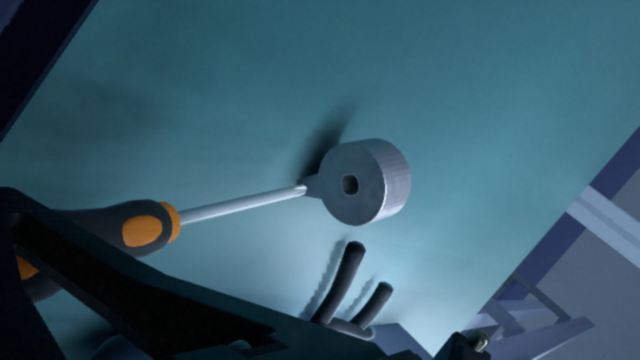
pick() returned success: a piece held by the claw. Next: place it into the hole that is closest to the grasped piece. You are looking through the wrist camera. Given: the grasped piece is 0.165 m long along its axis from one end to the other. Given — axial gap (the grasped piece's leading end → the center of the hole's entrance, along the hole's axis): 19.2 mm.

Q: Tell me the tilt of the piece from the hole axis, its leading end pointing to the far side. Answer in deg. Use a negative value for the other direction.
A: +11
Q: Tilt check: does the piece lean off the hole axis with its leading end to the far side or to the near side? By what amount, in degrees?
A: far side, 11°
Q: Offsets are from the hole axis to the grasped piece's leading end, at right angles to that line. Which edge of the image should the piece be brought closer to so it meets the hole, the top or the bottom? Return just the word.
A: bottom
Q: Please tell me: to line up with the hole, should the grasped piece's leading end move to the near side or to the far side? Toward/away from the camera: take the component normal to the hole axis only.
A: near side
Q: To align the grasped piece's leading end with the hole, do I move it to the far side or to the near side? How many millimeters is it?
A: near side, 6 mm
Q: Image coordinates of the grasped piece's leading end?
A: (305, 188)
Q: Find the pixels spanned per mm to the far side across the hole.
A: 2.0
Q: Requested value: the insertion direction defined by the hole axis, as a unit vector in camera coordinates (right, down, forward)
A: [0.62, -0.15, 0.77]
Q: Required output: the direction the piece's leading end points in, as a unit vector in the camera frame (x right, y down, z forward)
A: [0.47, -0.10, 0.88]
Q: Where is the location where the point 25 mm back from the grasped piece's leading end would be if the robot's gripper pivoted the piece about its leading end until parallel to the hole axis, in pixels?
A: (259, 199)
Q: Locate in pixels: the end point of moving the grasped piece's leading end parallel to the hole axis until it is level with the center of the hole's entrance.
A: (336, 181)
